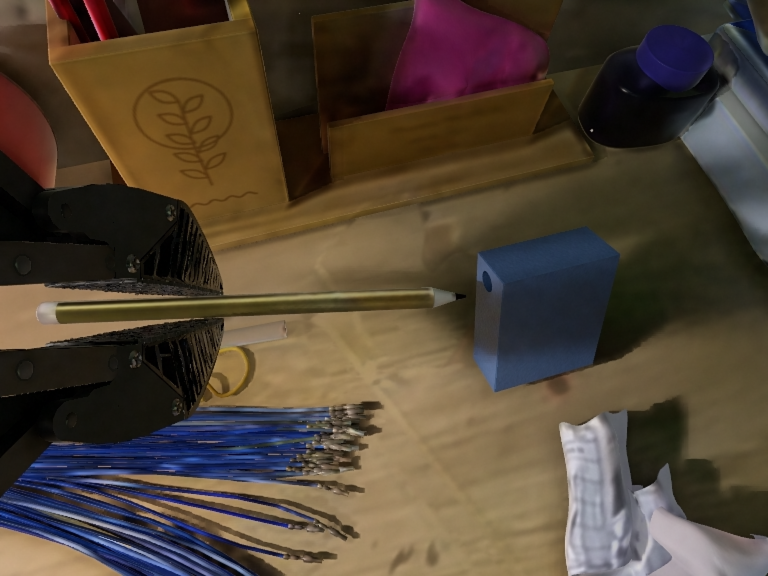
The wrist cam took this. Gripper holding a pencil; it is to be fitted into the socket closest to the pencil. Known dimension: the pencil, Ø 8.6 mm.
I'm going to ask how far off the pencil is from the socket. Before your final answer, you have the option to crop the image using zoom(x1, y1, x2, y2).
zoom(380, 240, 510, 370)
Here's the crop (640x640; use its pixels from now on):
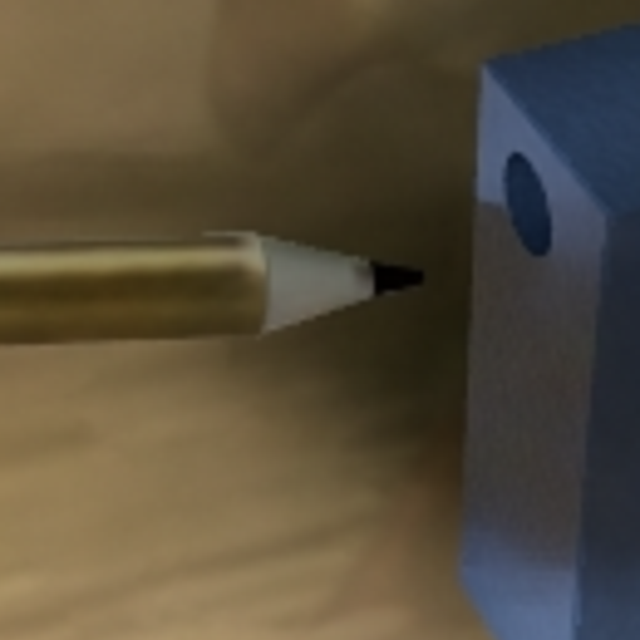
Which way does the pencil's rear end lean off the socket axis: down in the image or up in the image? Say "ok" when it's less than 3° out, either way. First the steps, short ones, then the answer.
Leading end at [426, 277]
30 mm back along its center line: [70, 291]
If it were straight, that would be at [84, 364]
The difference has a component of 74.4 px up in the image
At about 12.22 px/mm, that's 74.4 / 12.22 = 6.1 mm
Its rear end leans asin(6.1 / 30) = 12° that way, so its leading end points down in the image
=> Up
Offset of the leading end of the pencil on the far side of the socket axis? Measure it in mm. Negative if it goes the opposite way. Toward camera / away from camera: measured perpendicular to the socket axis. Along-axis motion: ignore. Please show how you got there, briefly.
Leading end at [426, 277], socket at [527, 205]
Gap along the axis ≈ 12.0 mm
Pushed straight in, it lands at [557, 243]
Its miss has a component of 19.4 px closer to the camera
Scale that way ≈ 4.41 px/mm
Offset = 19.4 / 4.41 = 4.4 mm
=> -4.4
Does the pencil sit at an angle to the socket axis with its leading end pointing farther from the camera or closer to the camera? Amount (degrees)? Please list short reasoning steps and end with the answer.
If it were straight, the pencil would be seen about 71° from end-on
It's seen about 74° from end-on
Its rear end leans 74 - 71 = 3° farther from the camera, so its leading end points closer to the camera
=> Closer, 3°
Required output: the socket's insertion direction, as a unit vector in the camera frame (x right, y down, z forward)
[0.96, -0.23, 0.17]
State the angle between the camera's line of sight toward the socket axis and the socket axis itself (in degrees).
69°
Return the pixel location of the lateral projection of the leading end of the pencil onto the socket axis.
[398, 237]
